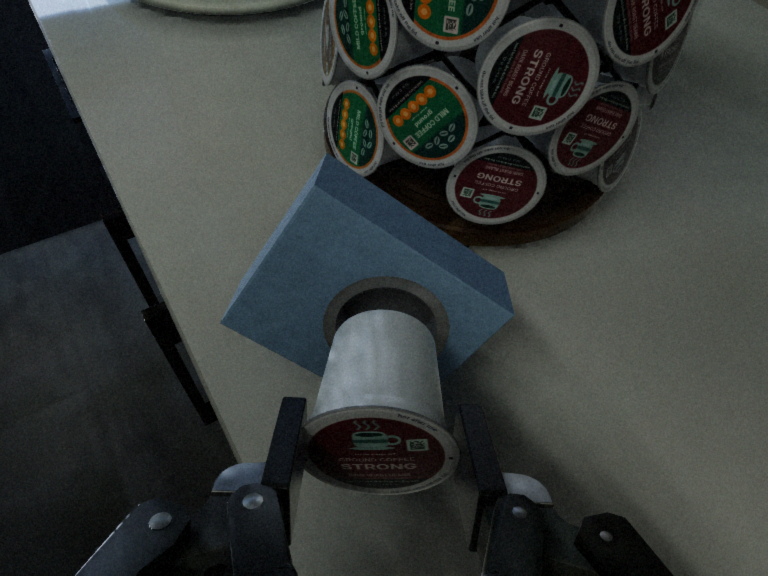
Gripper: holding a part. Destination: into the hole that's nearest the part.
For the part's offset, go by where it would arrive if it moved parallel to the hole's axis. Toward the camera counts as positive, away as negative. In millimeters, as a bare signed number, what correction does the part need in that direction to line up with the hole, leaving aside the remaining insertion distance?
-6.5
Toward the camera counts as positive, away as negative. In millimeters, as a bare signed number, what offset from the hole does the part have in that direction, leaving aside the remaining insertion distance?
6.5
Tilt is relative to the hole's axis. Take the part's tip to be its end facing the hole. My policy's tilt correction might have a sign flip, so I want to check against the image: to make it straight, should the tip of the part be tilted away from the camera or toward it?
The tip should be tilted away from the camera.
